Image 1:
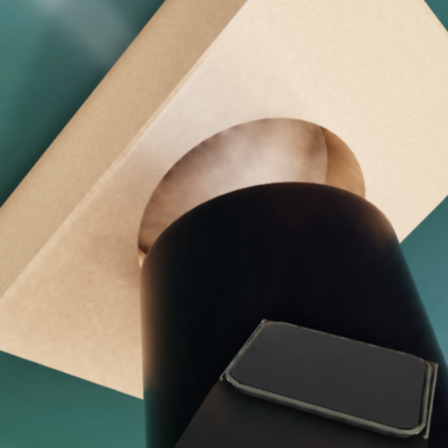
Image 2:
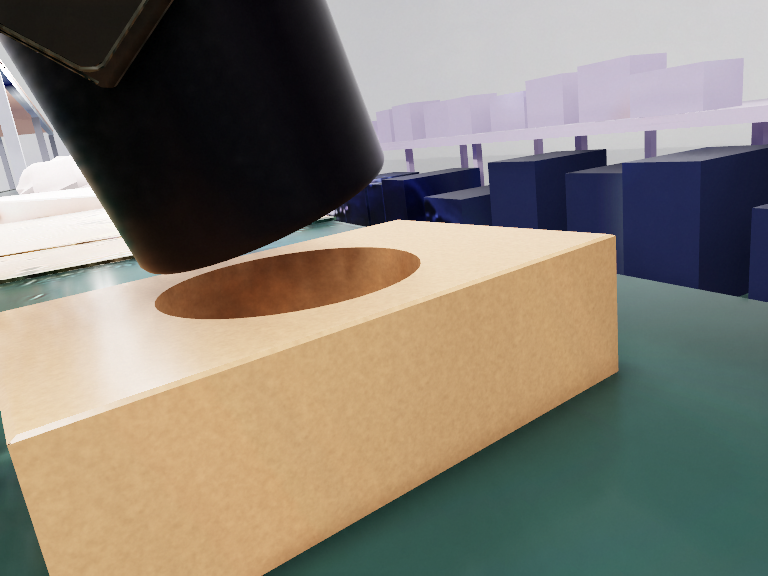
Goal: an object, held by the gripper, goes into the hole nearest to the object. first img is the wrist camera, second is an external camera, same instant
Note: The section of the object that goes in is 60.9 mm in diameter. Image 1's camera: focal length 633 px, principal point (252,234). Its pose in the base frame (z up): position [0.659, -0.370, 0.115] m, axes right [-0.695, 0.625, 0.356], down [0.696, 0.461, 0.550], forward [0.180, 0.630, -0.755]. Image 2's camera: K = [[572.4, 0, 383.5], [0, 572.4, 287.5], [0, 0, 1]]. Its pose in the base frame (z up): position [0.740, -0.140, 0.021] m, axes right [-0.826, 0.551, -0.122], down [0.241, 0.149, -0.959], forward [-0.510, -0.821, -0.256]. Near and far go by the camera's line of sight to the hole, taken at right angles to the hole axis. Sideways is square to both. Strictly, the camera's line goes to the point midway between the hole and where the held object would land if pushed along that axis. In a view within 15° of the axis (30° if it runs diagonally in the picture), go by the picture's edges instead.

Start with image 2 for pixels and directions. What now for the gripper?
Tilt the object's tail end 16° right and 8° to the far side, pivoting on its leading end. Shift the object 3.5 mm right and 1.3 mm to the near side. Then slide it straight in.
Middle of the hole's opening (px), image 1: (257,230)
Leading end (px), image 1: (269,273)
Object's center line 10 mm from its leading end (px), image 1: (277,308)
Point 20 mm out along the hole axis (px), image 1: (288,276)
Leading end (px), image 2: (264,206)
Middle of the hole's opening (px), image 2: (291,276)
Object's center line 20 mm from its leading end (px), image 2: (224,124)
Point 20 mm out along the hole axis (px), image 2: (277,193)
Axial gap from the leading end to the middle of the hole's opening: 17.3 mm
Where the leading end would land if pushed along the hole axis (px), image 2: (276,277)
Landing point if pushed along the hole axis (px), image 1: (244,233)
